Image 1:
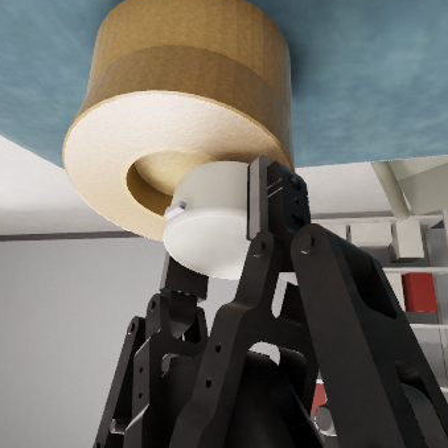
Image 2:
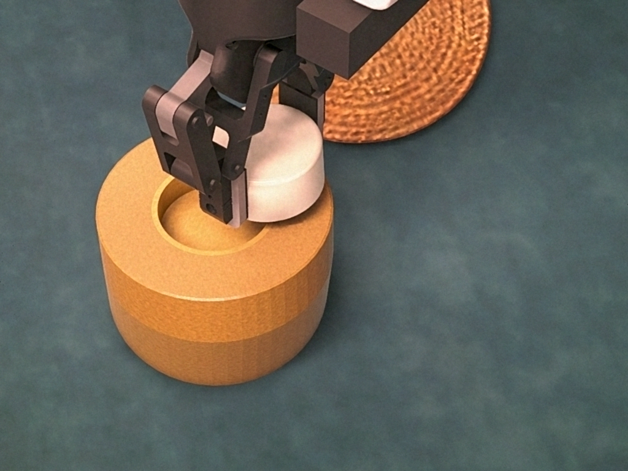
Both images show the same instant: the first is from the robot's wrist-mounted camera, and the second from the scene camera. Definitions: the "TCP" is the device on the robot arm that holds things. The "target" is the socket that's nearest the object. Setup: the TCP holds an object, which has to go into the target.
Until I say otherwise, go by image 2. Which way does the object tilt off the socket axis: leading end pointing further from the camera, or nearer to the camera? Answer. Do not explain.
nearer

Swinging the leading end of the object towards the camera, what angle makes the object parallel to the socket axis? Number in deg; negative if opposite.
-2

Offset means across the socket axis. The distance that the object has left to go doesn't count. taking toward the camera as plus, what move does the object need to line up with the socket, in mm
+5.2 mm

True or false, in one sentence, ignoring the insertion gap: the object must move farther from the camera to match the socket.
False, it must not move farther from the camera.
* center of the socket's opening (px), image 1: [181, 190]
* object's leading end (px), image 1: [231, 202]
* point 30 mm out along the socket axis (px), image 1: [171, 241]
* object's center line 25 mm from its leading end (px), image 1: [226, 247]
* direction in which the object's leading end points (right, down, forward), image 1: [0.10, -0.79, 0.60]
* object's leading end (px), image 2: [268, 180]
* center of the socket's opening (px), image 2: [214, 206]
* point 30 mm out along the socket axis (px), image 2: [211, 165]
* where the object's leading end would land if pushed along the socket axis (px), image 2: [268, 195]
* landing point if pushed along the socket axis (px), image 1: [233, 185]
